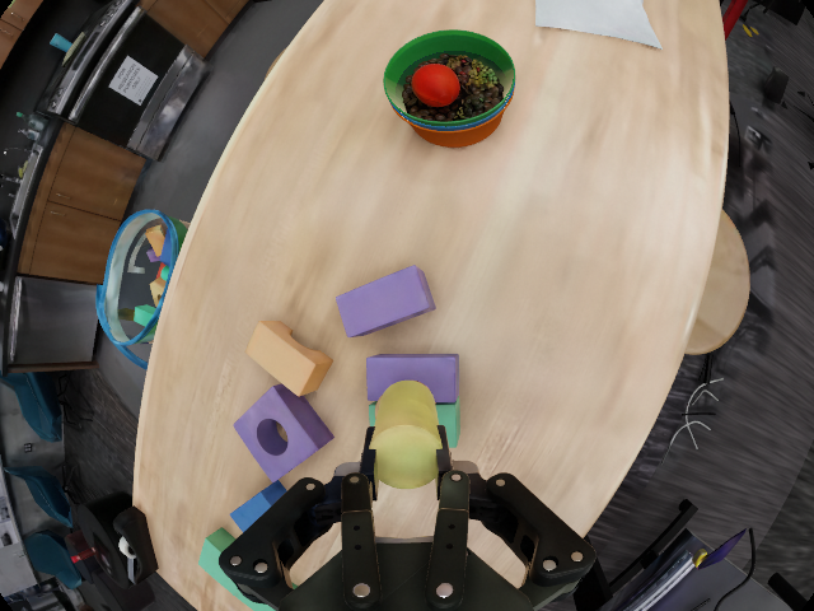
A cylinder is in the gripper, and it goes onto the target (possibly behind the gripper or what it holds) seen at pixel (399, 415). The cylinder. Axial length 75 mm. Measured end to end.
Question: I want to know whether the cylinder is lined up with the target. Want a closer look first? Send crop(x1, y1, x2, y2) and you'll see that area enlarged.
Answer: crop(320, 330, 470, 480)
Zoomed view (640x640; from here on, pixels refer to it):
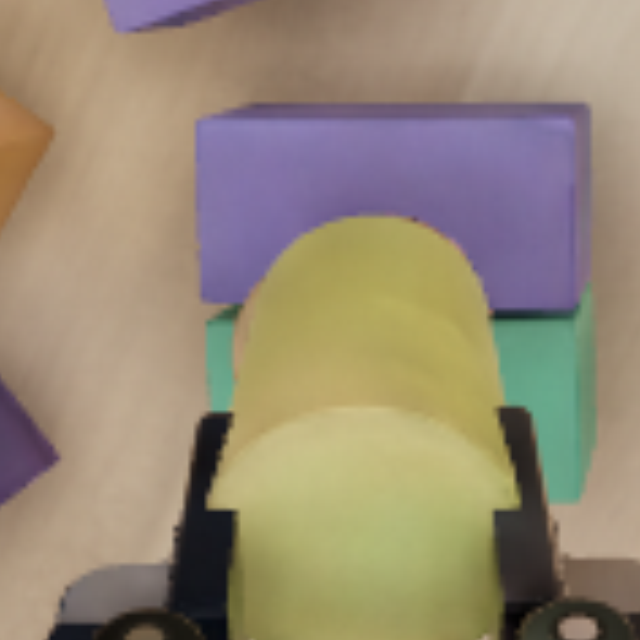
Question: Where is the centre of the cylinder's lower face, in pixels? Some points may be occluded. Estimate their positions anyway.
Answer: x=371, y=324
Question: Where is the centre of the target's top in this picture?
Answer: x=336, y=363
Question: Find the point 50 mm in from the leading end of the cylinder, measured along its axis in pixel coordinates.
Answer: x=366, y=461
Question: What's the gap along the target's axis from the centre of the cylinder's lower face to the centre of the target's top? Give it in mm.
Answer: Unclear from this far: roughly 0 to 14 mm. A closer look would help.
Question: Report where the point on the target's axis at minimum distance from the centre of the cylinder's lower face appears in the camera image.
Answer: x=325, y=374
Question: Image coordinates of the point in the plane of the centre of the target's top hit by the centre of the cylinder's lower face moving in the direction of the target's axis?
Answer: x=380, y=314
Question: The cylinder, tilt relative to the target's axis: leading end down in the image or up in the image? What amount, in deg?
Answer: Up, 8 degrees
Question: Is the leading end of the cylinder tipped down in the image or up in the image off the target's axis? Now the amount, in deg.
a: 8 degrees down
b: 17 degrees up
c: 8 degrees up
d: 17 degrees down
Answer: c
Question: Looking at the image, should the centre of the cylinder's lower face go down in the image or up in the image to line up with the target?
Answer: Down
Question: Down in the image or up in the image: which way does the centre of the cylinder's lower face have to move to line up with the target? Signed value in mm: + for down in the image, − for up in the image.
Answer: 9.2
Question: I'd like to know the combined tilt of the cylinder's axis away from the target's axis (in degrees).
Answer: 15 degrees
